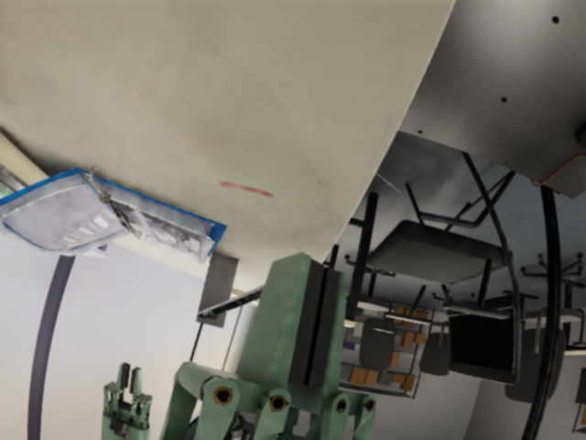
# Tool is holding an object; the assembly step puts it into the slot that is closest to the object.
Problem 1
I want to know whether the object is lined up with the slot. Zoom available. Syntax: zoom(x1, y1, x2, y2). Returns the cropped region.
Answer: zoom(150, 270, 250, 370)
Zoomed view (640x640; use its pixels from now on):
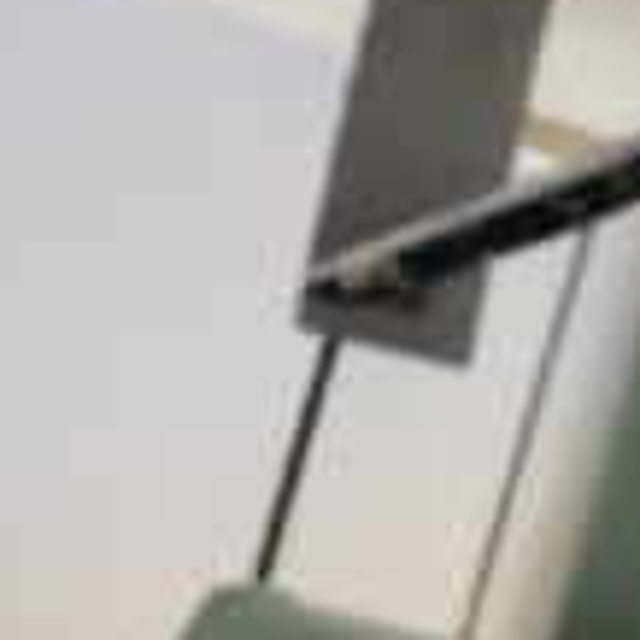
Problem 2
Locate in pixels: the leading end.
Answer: [325, 292]
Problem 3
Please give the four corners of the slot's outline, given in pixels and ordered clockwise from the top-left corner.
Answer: [344, 268], [431, 289], [424, 320], [337, 299]
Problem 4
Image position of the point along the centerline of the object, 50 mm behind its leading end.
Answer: [513, 219]
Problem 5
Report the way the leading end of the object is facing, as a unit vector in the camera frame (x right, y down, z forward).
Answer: [-0.65, 0.43, 0.63]
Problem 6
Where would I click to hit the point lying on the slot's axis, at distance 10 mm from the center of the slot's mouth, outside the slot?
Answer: [387, 301]
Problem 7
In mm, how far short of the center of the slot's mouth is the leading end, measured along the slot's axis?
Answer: Unclear from nearly end-on: probably 12 to 37 mm. A side view would settle it.
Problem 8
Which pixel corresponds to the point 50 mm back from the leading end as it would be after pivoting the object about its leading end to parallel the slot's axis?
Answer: [330, 341]
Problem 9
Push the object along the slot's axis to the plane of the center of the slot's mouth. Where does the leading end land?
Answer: [323, 279]
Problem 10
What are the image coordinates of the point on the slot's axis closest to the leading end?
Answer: [391, 309]
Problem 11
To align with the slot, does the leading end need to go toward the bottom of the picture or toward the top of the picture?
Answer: down
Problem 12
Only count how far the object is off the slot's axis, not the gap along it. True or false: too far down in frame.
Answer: False
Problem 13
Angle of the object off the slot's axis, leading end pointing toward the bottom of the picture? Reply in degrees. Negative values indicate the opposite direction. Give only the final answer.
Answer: 14
